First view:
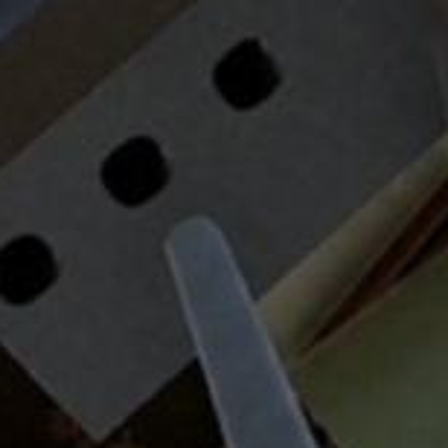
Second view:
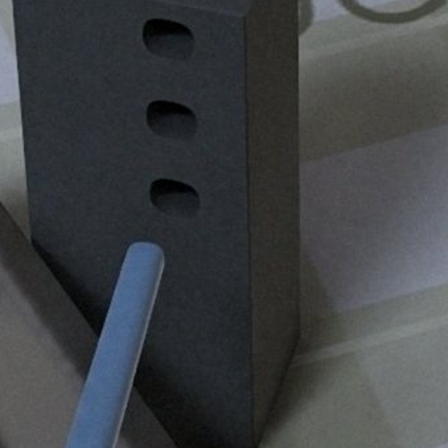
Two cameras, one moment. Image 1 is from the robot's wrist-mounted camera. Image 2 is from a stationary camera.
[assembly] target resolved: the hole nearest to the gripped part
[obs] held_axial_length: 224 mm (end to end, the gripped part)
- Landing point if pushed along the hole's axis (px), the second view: [201, 125]
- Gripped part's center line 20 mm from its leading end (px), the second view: [118, 351]
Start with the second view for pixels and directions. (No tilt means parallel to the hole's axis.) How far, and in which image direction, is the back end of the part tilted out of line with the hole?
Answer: 4° to the right
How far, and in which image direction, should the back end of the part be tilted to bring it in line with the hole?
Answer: 4° to the left
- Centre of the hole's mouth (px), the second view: [171, 120]
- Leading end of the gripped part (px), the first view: [193, 239]
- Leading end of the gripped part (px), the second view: [147, 253]
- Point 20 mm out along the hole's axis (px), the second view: [126, 225]
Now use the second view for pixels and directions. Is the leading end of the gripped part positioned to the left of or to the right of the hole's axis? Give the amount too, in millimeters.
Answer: Right, 3.9 mm
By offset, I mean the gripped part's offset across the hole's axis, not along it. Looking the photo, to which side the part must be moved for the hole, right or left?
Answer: Left
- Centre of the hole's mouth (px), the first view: [136, 171]
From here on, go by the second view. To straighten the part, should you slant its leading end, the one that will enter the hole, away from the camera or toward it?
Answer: toward
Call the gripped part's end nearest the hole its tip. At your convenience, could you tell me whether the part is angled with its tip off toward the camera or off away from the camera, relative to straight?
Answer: Away
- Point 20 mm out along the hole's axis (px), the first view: [206, 249]
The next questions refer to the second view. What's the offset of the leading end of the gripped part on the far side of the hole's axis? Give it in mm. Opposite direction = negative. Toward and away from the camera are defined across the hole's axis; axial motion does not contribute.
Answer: -1.5
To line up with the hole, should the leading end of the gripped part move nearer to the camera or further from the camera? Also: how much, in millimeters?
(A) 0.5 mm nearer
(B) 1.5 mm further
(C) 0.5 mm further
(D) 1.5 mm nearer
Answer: B
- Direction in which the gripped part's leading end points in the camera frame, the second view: [0.22, -0.58, 0.79]
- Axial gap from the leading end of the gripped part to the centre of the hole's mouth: 24.1 mm
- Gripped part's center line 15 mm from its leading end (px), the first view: [221, 314]
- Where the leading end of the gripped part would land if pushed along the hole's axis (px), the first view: [110, 146]
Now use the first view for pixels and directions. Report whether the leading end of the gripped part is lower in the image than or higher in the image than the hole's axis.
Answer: Higher
